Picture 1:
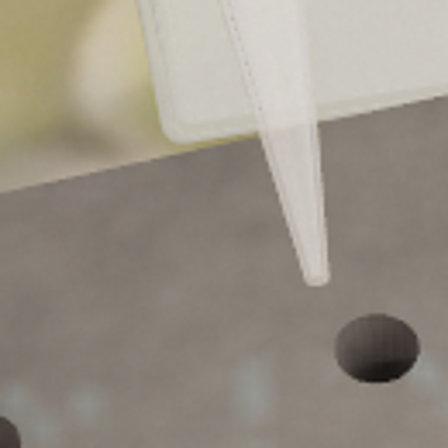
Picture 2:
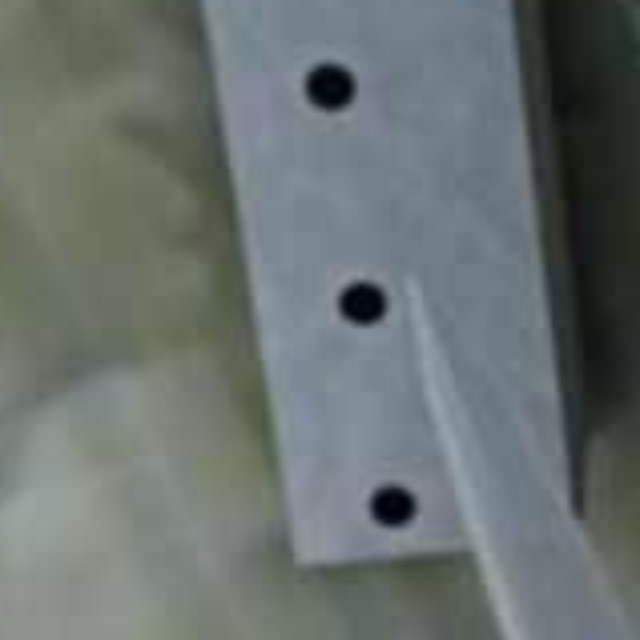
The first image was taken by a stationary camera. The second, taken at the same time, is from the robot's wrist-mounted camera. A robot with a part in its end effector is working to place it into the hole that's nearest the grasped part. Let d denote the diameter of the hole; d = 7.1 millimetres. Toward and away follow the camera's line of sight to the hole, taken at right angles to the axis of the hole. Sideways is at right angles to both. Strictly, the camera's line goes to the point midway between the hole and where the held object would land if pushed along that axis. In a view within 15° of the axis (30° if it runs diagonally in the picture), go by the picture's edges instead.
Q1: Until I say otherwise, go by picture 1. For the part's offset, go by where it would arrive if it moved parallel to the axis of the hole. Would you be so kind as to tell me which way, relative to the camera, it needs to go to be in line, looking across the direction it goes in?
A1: Toward the camera
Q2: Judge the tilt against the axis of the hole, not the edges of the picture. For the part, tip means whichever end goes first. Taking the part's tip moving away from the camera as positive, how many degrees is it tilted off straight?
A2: -16°
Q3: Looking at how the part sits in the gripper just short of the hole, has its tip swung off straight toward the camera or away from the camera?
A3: Its tip has swung 16° toward the camera.
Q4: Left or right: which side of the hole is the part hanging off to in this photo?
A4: left
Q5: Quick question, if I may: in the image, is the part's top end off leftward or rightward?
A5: It is off 6° leftward.
